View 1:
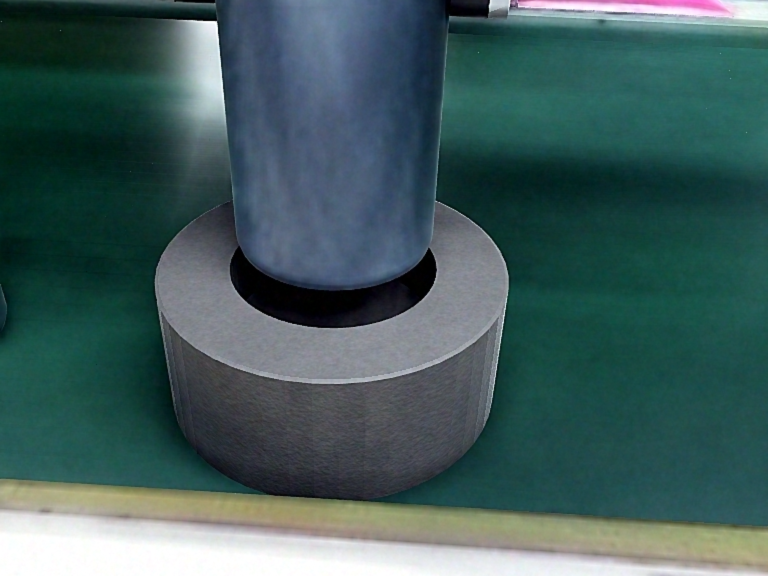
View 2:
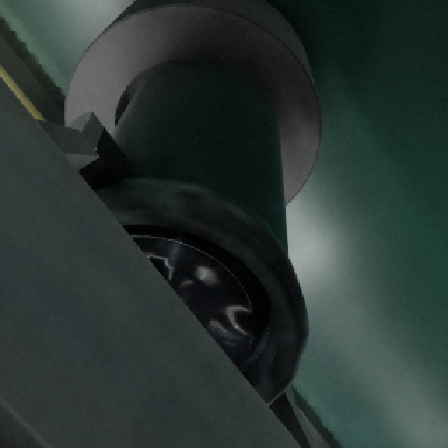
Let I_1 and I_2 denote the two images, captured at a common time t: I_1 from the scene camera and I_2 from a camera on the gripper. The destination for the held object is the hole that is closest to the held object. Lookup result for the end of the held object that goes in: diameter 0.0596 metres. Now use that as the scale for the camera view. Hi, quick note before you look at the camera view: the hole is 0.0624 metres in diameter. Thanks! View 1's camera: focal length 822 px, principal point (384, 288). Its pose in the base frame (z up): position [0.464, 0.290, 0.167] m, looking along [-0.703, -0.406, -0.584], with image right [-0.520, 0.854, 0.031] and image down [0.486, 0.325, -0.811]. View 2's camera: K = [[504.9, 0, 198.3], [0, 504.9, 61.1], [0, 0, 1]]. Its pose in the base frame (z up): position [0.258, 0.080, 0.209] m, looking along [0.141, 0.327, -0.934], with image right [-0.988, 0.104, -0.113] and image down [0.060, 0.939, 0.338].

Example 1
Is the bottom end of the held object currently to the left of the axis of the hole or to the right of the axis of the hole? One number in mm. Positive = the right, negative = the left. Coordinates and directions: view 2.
5
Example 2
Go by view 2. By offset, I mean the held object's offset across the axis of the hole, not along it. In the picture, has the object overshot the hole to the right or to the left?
It has overshot to the right.
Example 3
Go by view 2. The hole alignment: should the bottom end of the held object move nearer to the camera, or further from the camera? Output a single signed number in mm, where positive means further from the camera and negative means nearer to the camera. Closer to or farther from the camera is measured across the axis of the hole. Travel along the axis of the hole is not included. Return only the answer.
6
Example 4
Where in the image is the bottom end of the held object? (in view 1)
(335, 238)
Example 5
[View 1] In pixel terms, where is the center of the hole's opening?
(333, 264)
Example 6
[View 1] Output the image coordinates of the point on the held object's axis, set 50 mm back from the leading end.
(334, 83)
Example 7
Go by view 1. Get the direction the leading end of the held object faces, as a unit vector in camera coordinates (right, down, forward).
[-0.03, 0.81, 0.59]
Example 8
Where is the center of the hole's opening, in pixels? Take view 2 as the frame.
(189, 130)
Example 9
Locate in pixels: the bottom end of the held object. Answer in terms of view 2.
(203, 126)
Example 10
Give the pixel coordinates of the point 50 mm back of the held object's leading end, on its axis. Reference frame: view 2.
(185, 201)
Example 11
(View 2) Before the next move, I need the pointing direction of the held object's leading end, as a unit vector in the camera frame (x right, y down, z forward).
[0.12, -0.34, 0.93]
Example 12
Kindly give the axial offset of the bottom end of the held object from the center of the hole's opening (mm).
4 mm
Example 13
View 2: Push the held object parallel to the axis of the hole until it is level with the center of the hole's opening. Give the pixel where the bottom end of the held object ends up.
(204, 121)
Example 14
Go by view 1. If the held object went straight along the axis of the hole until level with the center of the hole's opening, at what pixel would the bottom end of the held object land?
(335, 250)
